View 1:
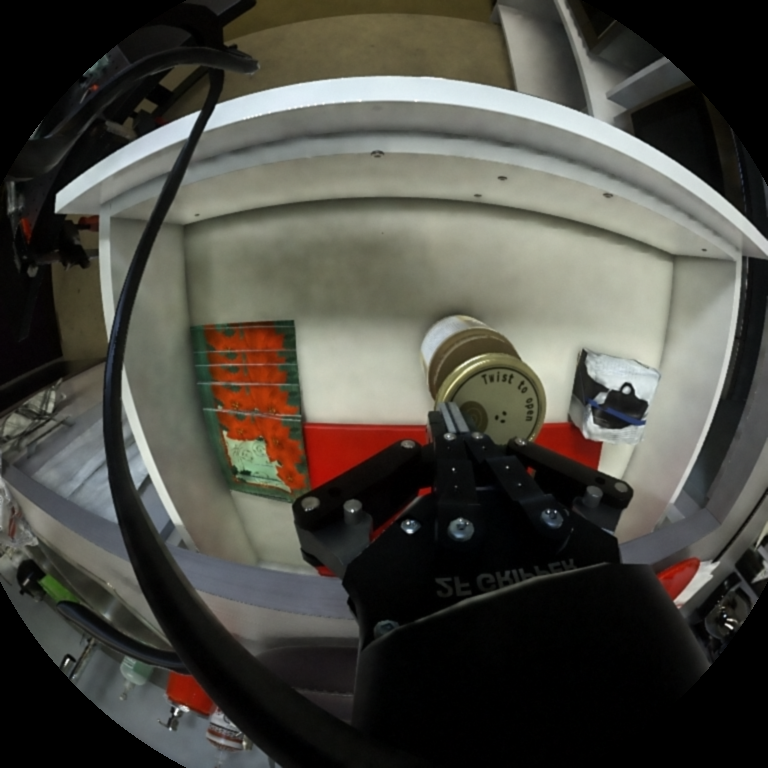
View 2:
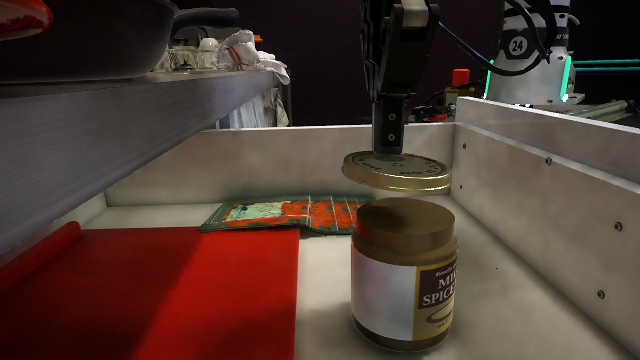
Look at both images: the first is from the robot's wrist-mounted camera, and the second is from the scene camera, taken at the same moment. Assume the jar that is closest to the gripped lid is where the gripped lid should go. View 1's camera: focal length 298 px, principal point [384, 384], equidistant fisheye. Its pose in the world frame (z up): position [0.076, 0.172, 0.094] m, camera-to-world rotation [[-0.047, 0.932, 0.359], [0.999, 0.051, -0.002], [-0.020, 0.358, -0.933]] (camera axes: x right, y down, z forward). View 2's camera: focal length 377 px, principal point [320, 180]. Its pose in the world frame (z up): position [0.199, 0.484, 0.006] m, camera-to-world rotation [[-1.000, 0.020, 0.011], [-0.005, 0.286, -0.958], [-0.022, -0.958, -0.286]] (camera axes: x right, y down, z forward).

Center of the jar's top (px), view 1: [482, 384]
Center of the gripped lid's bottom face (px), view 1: [490, 411]
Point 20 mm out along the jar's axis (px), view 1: [491, 396]
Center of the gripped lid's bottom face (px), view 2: [395, 175]
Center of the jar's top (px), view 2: [404, 214]
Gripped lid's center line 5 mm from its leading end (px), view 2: [396, 168]
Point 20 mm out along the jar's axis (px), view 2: [405, 186]
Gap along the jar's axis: 27 mm
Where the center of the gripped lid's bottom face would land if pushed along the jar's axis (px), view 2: [393, 213]
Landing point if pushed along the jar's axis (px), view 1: [479, 394]
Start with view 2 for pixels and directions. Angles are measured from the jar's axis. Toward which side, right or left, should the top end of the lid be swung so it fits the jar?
left
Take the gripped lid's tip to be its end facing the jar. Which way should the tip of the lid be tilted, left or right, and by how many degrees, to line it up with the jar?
Right, 5 degrees
